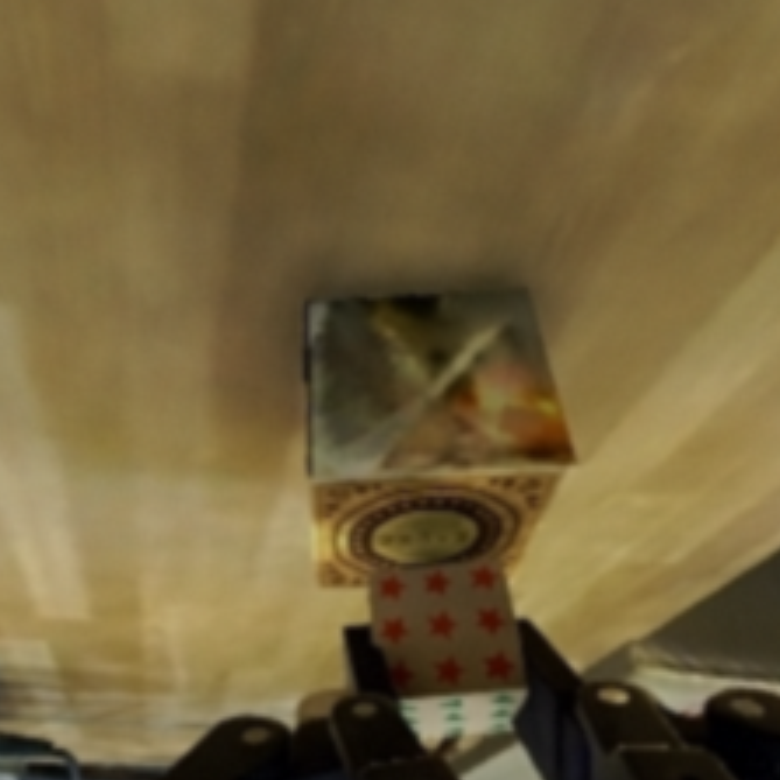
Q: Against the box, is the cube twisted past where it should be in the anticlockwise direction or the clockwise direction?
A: anticlockwise
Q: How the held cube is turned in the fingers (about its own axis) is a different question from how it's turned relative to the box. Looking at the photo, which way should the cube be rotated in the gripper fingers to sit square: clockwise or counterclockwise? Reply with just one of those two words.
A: clockwise
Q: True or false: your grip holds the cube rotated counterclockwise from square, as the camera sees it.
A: True
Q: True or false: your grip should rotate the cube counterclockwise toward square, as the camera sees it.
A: False
